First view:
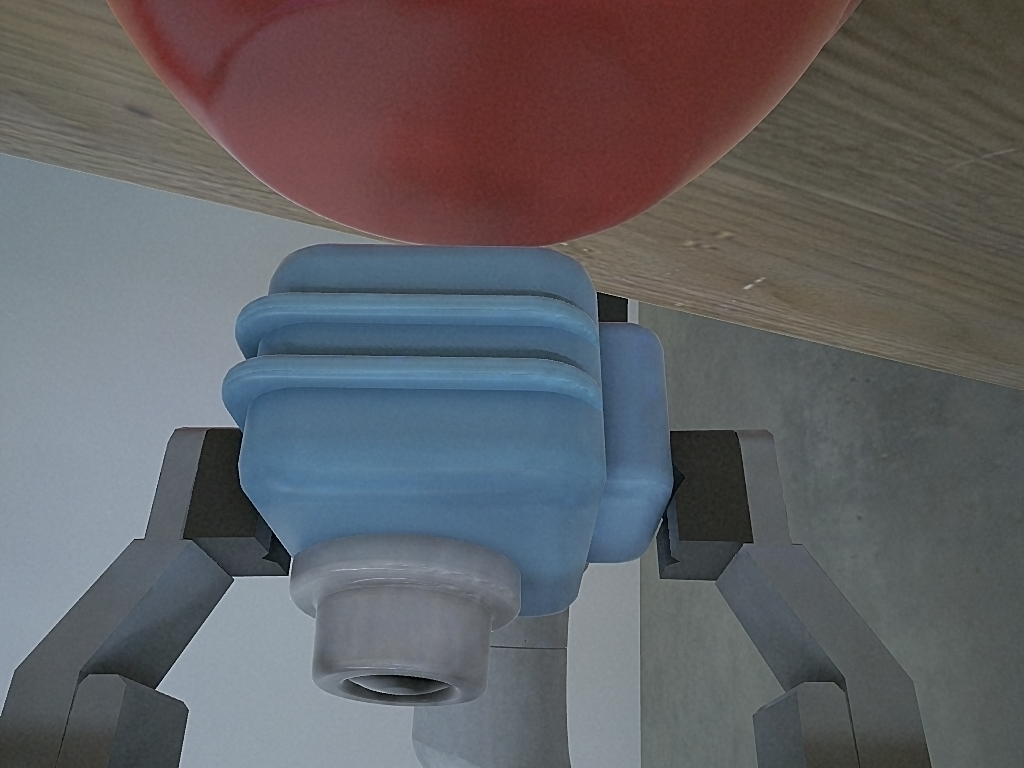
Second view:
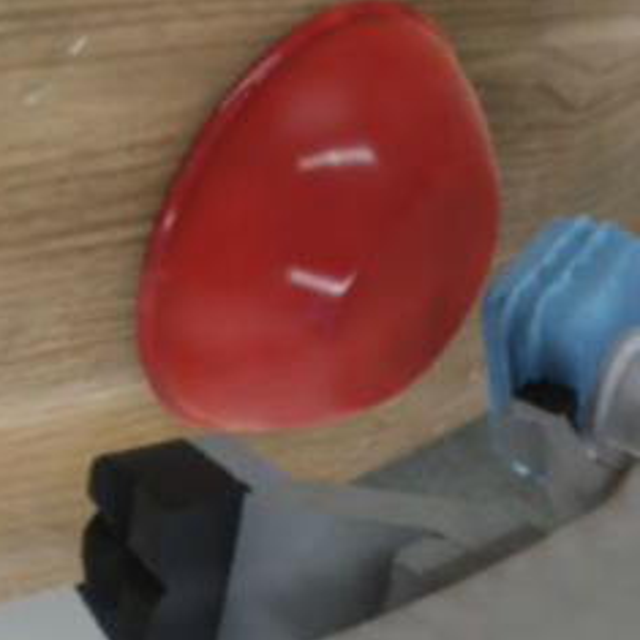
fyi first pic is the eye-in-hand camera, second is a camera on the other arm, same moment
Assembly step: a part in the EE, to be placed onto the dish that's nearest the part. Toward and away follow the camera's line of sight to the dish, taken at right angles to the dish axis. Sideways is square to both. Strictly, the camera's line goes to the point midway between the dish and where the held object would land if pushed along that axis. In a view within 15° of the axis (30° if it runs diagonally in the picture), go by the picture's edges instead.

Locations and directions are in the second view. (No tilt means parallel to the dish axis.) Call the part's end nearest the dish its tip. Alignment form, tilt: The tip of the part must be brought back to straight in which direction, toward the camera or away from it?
The tip must be brought back 10.2° toward the camera.
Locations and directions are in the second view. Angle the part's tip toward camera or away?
toward
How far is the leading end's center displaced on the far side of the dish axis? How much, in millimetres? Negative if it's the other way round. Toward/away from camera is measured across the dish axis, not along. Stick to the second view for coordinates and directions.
-4.8
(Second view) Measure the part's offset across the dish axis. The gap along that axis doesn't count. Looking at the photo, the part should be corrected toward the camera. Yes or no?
No
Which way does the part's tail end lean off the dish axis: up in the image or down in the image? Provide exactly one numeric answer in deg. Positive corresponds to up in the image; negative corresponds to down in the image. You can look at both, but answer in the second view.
10.5
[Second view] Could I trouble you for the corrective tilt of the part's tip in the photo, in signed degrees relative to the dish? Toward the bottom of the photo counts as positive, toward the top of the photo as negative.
-10.5°
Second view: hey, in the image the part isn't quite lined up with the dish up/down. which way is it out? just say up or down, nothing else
up
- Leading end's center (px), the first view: x=447, y=354
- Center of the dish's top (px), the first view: x=455, y=153
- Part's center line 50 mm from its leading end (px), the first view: x=427, y=670
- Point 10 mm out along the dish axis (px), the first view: x=451, y=201
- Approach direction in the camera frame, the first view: [0.05, -0.96, 0.27]
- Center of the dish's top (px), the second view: x=423, y=293
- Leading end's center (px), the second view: x=525, y=335
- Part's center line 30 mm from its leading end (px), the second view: x=605, y=364
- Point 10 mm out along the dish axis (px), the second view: x=444, y=307
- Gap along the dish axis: 41.9 mm
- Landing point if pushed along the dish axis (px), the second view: x=427, y=271
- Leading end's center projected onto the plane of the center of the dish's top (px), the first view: x=464, y=130
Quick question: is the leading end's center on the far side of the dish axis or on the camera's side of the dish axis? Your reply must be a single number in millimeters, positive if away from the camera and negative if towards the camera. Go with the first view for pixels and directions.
-8.0
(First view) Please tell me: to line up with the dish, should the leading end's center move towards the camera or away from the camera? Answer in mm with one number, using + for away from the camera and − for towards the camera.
8.0
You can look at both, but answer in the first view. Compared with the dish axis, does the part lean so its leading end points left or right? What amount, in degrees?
Left, 0.6°
